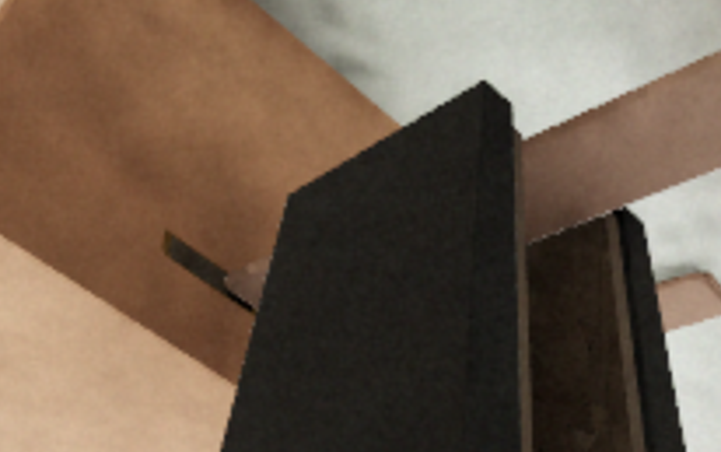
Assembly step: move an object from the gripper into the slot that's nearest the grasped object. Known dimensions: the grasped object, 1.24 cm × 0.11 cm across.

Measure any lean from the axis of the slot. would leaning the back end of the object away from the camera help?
yes

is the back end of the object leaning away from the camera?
no

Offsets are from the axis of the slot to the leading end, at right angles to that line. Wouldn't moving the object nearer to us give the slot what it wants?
Yes

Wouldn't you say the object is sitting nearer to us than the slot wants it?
No

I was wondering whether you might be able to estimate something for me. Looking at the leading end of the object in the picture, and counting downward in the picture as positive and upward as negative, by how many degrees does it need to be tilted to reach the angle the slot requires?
+2°

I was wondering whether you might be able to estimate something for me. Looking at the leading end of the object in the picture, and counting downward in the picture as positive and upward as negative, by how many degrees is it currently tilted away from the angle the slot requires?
-2°

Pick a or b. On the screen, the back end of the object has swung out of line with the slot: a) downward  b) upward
a

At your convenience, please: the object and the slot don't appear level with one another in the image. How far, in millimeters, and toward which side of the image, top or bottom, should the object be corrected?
Toward the top, 6 mm

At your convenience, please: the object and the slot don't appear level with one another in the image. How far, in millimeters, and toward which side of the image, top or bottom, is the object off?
Toward the bottom, 6 mm

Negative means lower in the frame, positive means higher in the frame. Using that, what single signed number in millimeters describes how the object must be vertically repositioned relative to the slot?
+6 mm
